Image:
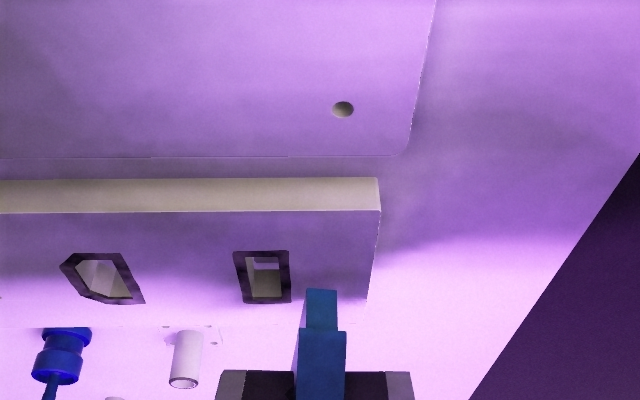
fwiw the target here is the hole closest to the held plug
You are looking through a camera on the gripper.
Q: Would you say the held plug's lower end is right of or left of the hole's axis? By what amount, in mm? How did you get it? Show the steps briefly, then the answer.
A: Leading end at (315, 314), hole at (264, 279)
Gap along the axis ≈ 8.9 mm
Pushed straight in, it lands at (315, 279)
Its miss has a component of 51.1 px right
Scale that way ≈ 4.33 px/mm
Offset = 51.1 / 4.33 = 11.8 mm
Answer: right, 11.8 mm
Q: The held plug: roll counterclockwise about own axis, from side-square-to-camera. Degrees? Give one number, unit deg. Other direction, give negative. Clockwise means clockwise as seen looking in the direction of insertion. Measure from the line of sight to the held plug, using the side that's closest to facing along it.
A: -7
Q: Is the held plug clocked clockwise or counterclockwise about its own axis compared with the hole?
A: clockwise
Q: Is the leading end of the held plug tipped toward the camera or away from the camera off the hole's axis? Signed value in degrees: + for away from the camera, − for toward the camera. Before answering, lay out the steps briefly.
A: If it were straight, the held plug would be seen about 64° from end-on
It's seen about 56° from end-on
Its tail end leans 64 - 56 = 8° toward the camera, so its leading end points away from the camera
Answer: 8
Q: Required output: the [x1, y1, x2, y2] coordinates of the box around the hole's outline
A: [243, 256, 282, 299]
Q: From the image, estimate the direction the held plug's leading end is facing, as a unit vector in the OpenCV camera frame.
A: [0.00, -0.69, 0.73]
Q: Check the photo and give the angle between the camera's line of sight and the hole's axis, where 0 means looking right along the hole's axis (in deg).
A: 60°
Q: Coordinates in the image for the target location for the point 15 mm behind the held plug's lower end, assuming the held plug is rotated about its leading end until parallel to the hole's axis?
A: (316, 381)
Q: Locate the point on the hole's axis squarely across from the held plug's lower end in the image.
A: (262, 314)
